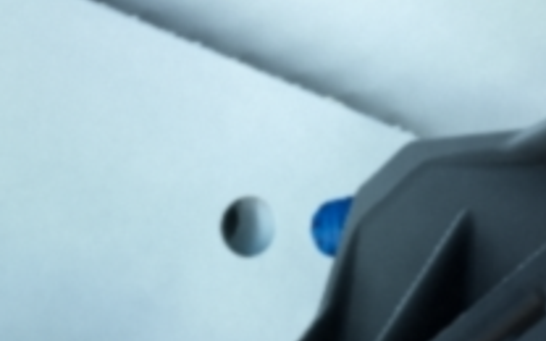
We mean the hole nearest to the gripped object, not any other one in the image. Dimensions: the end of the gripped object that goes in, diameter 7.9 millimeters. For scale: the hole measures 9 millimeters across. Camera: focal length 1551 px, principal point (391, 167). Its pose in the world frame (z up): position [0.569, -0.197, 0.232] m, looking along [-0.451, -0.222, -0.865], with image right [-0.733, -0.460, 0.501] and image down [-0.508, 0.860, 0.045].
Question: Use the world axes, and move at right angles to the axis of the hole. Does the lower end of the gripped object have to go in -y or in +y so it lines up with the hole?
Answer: +y

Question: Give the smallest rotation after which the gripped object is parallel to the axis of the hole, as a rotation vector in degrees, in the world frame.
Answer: [-12, -1, 0]

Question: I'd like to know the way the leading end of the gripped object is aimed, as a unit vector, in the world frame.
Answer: [-0.01, 0.21, -0.98]

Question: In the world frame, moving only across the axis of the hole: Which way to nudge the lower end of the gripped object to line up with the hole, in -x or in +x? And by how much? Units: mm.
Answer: +x, 2.4 mm

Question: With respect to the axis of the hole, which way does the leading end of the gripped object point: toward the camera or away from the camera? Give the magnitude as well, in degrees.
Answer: Can't tell exactly from this view: probably between 20.0° toward and 7.0° away. I'd look again from closer, or from another side.

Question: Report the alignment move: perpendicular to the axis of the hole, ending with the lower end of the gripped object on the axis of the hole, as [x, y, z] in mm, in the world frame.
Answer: [2.4, 2.8, 0.0]

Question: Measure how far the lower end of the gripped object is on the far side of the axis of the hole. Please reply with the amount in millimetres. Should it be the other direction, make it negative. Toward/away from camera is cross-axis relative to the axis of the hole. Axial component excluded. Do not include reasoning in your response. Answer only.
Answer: 3.2

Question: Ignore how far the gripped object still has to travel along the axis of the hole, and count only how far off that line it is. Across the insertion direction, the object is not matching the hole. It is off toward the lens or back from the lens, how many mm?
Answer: Back from the lens, 3.2 mm.

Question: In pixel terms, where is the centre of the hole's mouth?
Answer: (249, 226)

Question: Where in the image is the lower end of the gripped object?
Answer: (333, 229)

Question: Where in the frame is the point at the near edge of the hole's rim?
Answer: (222, 221)

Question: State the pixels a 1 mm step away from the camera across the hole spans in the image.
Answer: 6.0

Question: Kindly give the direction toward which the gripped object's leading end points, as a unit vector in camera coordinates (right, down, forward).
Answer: [-0.58, 0.14, 0.80]

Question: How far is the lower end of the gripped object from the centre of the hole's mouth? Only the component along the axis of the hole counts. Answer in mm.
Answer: 20.3 mm

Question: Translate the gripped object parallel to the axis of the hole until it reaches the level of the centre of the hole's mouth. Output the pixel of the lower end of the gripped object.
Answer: (270, 218)
